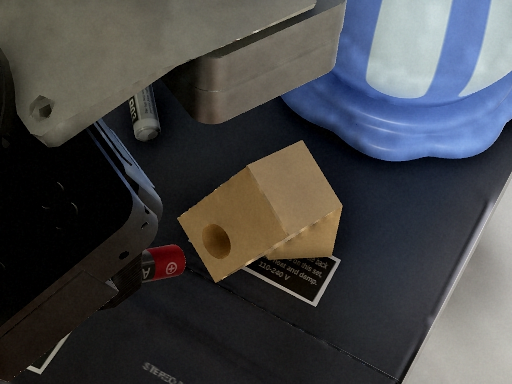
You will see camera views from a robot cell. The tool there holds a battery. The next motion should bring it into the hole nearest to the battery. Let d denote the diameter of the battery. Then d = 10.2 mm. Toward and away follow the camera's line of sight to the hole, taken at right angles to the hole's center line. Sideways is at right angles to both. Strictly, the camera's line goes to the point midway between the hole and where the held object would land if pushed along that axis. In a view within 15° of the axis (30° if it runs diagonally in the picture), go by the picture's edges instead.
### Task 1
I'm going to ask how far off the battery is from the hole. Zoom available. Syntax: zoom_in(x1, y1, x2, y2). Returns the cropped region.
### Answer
zoom_in(130, 180, 280, 330)
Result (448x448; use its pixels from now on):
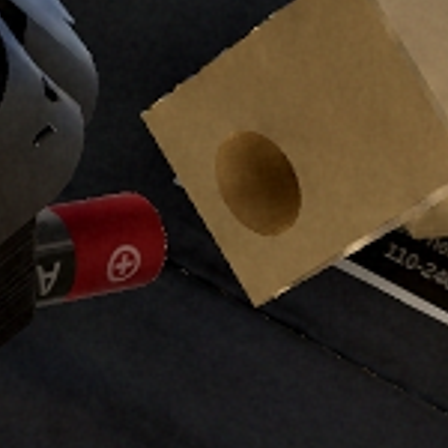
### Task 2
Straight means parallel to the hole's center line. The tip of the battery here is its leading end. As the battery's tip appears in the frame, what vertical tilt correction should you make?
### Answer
Tip tilted up
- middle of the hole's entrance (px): [257, 183]
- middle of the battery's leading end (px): [147, 236]
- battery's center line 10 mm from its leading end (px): [74, 250]
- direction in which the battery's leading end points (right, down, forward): [0.72, -0.10, 0.68]
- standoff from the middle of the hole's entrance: 19 mm
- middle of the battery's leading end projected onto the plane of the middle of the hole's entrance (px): [258, 178]
